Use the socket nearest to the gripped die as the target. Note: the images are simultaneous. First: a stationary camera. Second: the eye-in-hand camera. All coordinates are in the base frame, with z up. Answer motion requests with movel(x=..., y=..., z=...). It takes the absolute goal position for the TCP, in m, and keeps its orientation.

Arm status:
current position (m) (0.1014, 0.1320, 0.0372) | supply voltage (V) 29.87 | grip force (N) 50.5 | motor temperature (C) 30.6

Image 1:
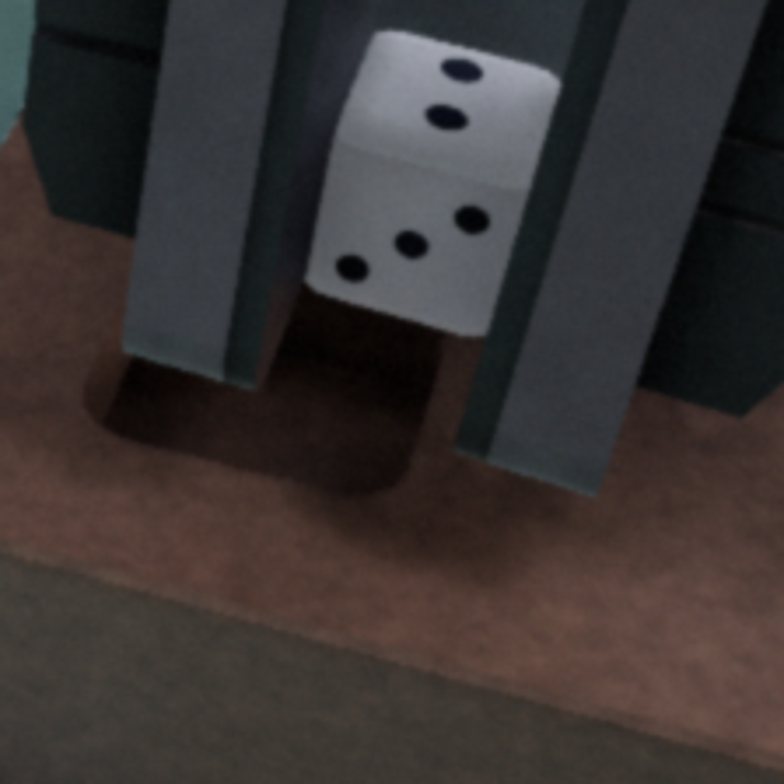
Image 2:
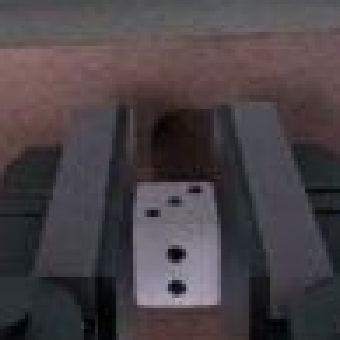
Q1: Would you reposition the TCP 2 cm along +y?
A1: movel(x=0.1014, y=0.1520, z=0.0372)
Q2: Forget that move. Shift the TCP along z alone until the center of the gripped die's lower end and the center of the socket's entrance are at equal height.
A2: movel(x=0.1014, y=0.1320, z=0.0314)
